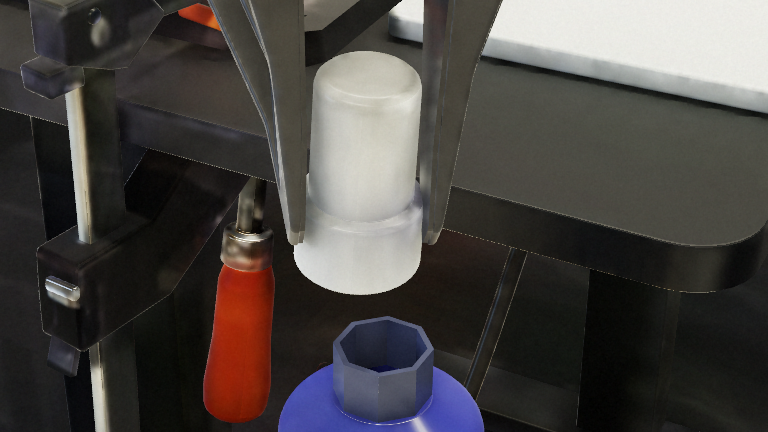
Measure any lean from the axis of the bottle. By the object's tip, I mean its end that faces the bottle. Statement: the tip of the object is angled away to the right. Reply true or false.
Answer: false
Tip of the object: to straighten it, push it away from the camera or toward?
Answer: Toward
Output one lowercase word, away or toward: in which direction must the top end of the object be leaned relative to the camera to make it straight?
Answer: away
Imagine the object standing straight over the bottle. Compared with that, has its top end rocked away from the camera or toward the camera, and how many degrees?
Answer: Toward the camera, 3.7 degrees.
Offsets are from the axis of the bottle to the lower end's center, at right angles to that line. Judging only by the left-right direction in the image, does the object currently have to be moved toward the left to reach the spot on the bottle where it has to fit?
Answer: No
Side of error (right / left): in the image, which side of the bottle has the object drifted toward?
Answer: Left
